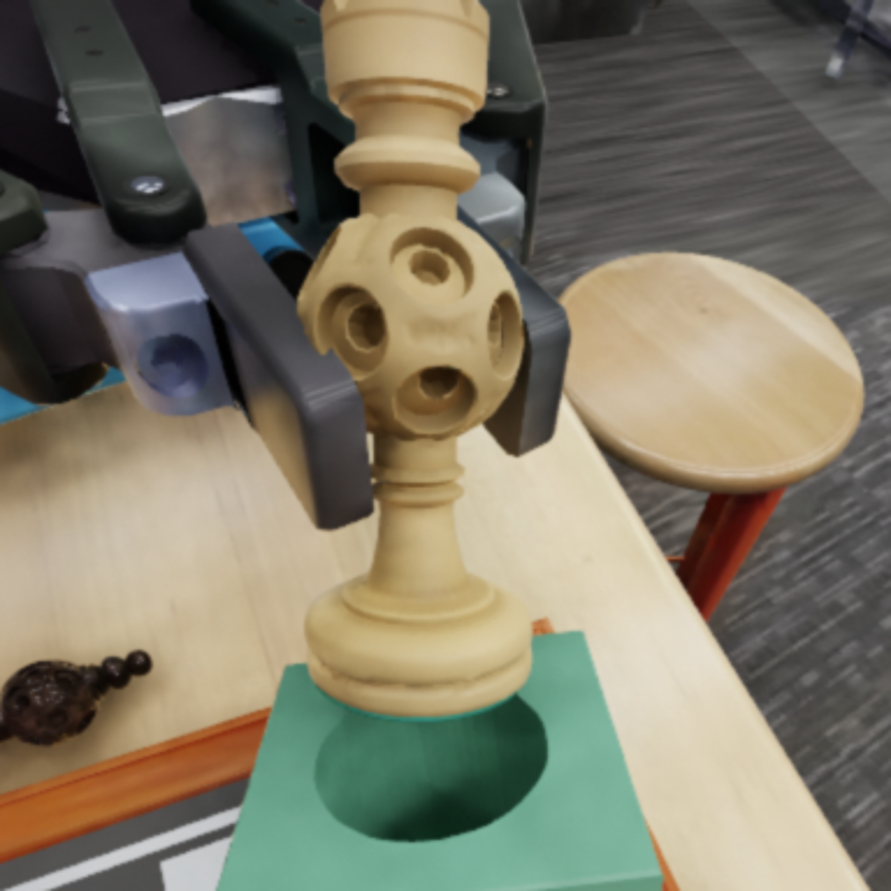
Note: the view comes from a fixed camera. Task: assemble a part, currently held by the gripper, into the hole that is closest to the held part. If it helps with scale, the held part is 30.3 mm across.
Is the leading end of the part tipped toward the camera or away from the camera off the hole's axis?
toward
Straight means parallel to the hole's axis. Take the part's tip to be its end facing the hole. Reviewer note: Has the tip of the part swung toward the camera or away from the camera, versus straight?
The tip has swung 8° toward the camera.
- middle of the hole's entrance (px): (431, 749)
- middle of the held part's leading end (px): (422, 669)
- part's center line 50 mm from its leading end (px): (415, 273)
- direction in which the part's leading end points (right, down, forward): [-0.02, 0.93, 0.36]
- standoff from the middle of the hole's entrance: 13.9 mm
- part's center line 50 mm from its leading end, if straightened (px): (351, 279)
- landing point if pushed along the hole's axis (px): (435, 746)
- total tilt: 11°
